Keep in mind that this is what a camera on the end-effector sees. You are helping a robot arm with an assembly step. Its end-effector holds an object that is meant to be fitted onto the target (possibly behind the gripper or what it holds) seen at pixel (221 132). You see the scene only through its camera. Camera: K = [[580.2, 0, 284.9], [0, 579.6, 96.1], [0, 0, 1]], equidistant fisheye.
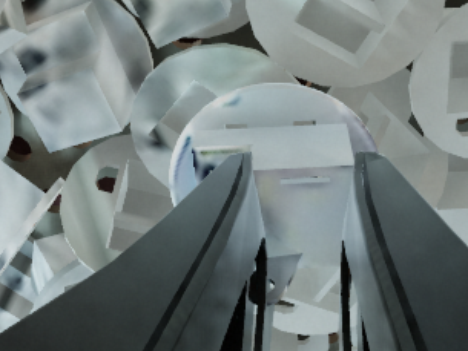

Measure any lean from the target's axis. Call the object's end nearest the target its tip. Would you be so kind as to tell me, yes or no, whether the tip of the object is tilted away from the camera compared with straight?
Yes
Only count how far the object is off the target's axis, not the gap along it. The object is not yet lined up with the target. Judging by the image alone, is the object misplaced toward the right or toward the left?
Toward the right
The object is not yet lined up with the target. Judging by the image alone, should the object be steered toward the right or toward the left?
Toward the left
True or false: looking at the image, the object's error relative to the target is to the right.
True
